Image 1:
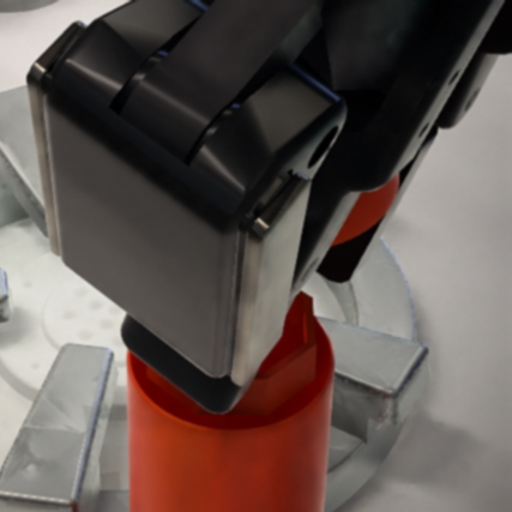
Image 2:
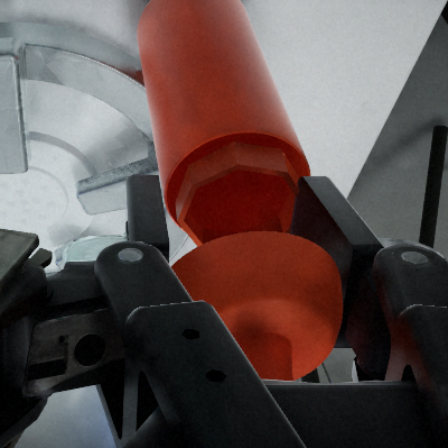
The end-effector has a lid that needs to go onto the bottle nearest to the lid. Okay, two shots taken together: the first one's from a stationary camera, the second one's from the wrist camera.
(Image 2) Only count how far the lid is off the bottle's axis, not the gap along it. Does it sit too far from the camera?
No.
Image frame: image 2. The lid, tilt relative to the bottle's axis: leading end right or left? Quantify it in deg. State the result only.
left, 1°
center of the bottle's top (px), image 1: [230, 321]
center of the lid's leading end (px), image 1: [282, 178]
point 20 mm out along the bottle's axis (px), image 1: [229, 227]
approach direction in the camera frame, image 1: [0.06, 0.76, 0.65]
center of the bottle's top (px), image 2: [241, 213]
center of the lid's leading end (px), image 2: [246, 294]
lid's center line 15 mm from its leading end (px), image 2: [259, 359]
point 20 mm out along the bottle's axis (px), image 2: [254, 279]
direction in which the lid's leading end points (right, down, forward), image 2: [-0.01, -0.70, 0.71]
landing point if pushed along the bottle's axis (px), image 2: [227, 189]
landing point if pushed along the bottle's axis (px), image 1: [281, 322]
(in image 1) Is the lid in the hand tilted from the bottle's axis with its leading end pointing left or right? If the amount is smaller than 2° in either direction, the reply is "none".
none
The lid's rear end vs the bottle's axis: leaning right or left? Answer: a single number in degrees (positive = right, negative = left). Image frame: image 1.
0
